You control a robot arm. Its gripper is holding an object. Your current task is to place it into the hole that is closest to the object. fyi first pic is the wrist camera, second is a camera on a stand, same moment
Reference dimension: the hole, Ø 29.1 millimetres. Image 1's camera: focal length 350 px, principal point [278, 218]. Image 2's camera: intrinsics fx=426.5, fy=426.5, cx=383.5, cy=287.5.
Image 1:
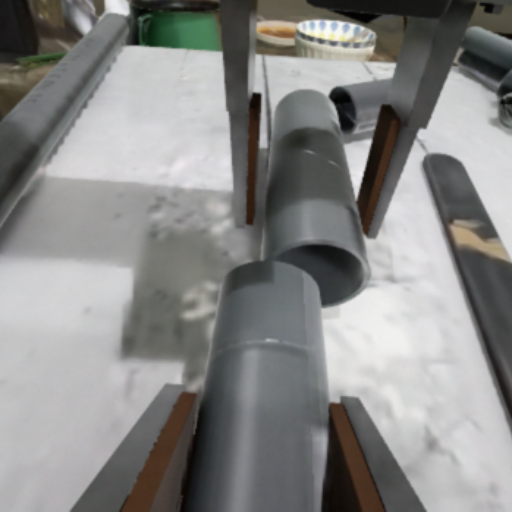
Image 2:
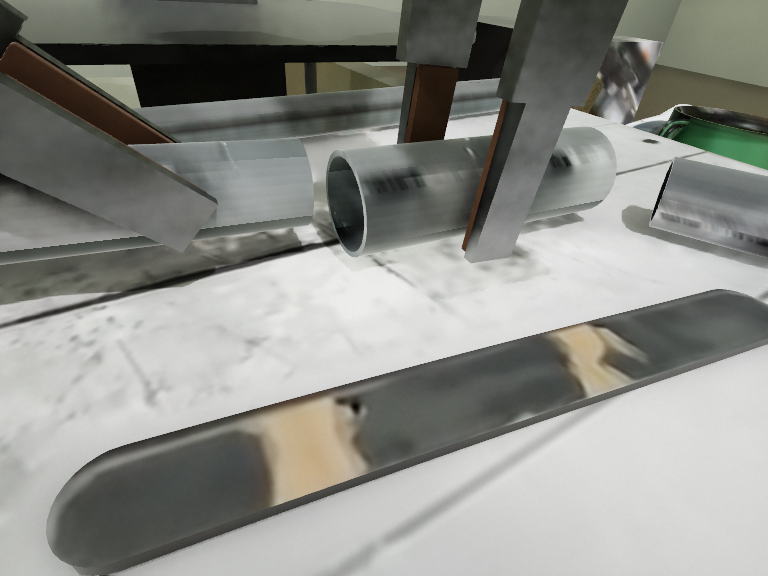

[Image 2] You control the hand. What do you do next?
Swing the object's tail end 3 deg down in the image, pivoting on its leading end. Shift the object 8.8 mm down in the image and 10.3 mm closer to the camera. Then push it straight in.
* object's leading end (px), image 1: [269, 294]
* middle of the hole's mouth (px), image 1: [314, 276]
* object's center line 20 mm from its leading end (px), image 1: [264, 366]
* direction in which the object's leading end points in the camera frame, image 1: [0.04, -0.64, 0.77]
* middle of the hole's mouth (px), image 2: [345, 205]
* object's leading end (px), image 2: [300, 183]
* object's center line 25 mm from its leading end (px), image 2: [217, 189]
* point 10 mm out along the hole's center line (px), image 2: [315, 210]
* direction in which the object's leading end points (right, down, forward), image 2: [0.89, -0.18, 0.41]
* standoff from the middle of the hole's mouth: 9.9 mm
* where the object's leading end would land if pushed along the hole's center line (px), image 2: [330, 178]
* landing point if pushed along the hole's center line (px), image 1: [271, 266]
